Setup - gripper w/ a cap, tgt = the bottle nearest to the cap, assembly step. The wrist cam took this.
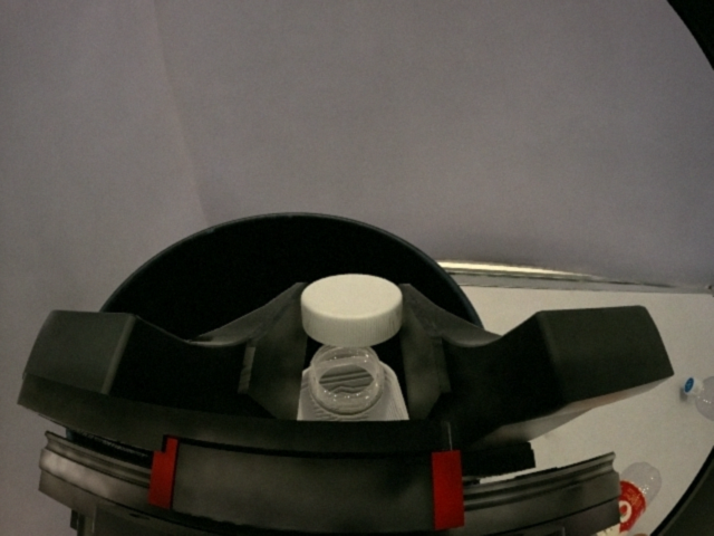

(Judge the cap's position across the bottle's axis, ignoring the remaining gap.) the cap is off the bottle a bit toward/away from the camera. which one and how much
toward, 2 mm
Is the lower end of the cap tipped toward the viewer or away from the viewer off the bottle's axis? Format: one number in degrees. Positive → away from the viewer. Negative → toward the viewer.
-23
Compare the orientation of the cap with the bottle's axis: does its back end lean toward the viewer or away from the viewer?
away
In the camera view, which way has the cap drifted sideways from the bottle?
To the right
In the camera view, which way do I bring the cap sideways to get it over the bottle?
To the left
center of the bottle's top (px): (345, 366)
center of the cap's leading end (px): (352, 320)
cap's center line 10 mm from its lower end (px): (351, 298)
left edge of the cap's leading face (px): (302, 321)
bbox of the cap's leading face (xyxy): [302, 298, 401, 348]
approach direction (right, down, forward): [0.00, 0.72, 0.69]
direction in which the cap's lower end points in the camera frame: [0.01, 0.93, 0.36]
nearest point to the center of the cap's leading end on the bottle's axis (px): (342, 317)
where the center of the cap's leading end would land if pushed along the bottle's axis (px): (353, 369)
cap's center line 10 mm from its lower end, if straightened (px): (351, 304)
